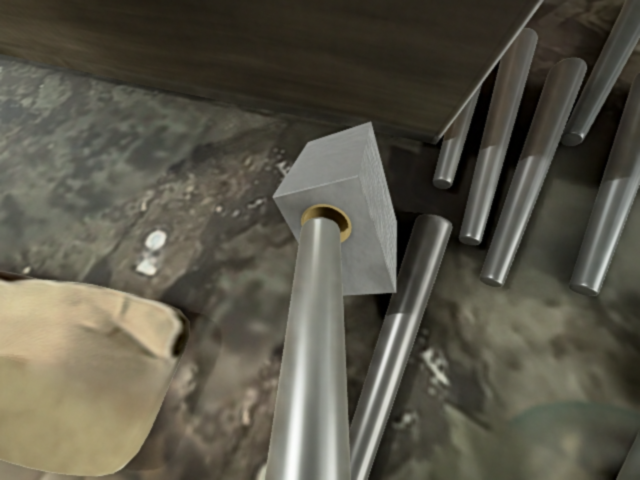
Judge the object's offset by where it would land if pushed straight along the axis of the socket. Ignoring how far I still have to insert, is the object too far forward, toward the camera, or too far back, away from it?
It's too far forward.

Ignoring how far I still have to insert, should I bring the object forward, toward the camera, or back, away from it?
I should bring it back.

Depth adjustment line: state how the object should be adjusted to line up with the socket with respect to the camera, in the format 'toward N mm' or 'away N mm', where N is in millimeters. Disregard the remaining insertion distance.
away 6.3 mm

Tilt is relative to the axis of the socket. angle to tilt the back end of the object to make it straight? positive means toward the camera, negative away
+8°

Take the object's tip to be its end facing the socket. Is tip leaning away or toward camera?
toward

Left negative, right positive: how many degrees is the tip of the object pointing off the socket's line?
-12°

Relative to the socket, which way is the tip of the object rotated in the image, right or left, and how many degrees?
Left, 12 degrees

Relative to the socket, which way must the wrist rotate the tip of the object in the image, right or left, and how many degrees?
Right, 12 degrees
